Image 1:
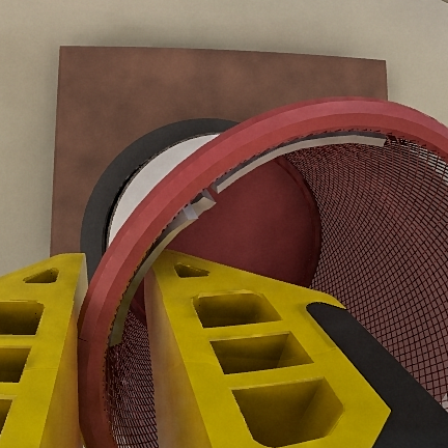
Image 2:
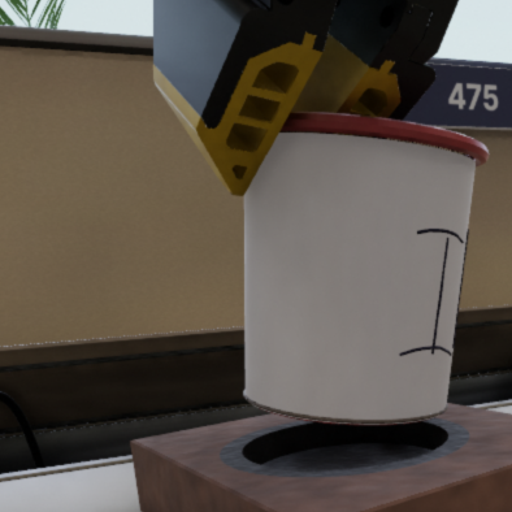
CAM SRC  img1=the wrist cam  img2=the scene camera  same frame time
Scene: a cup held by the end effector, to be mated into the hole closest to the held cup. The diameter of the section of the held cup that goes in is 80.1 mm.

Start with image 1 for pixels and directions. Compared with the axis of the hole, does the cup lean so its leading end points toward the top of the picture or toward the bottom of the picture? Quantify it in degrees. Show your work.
Leading end at (219, 245)
30 mm back along its center line: (241, 268)
If it were straight, that would be at (232, 258)
The difference has a component of 10.0 px toward the bottom of the picture
At about 3.31 px/mm, that's 10.0 / 3.31 = 3.0 mm
Its tail end leans asin(3.0 / 30) = 6° that way, so its leading end points toward the top of the picture
Answer: up, 6 degrees

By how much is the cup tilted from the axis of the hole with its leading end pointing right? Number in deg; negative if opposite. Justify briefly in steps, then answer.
Leading end at (219, 245)
30 mm back along its center line: (241, 268)
If it were straight, that would be at (232, 258)
The difference has a component of 9.0 px right
At about 3.29 px/mm, that's 9.0 / 3.29 = 2.7 mm
Its tail end leans asin(2.7 / 30) = 5° that way, so its leading end points left
Answer: -5

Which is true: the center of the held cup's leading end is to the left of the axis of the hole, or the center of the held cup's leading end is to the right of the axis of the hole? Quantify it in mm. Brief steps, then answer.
Leading end at (219, 245), hole at (206, 245)
Gap along the axis ≈ 14.8 mm
Pushed straight in, it lands at (214, 240)
Its miss has a component of 7.6 px right
Scale that way ≈ 2.57 px/mm
Offset = 7.6 / 2.57 = 3.0 mm
Answer: right, 3.0 mm

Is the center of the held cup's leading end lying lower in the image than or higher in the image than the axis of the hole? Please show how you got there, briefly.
Leading end at (219, 245), hole at (206, 245)
Gap along the axis ≈ 14.8 mm
Pushed straight in, it lands at (214, 240)
Its miss has a component of 4.5 px toward the top of the picture
Scale that way ≈ 2.58 px/mm
Offset = 4.5 / 2.58 = 1.7 mm
Answer: higher

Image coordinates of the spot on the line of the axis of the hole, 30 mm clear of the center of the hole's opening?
(216, 257)

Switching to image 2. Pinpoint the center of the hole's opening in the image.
(346, 440)

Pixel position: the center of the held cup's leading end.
(347, 402)

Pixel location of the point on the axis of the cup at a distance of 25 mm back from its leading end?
(350, 339)

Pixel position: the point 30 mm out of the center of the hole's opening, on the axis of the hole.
(340, 365)

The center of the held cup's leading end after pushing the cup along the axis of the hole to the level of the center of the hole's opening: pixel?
(350, 438)
